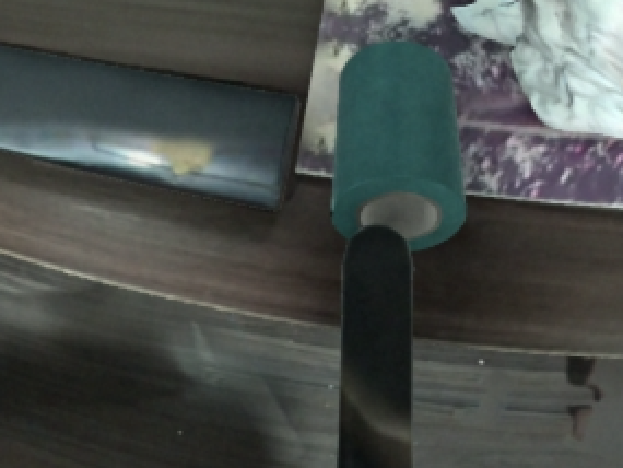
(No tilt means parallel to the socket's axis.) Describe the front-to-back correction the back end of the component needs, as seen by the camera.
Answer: Leaning toward the camera
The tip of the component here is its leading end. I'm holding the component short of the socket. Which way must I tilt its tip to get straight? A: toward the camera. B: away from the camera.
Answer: B
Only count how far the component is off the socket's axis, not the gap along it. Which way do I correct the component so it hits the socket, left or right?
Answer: right
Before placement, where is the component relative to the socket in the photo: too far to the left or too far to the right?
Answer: It's too far to the left.
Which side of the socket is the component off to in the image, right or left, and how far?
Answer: Left, 5.6 mm
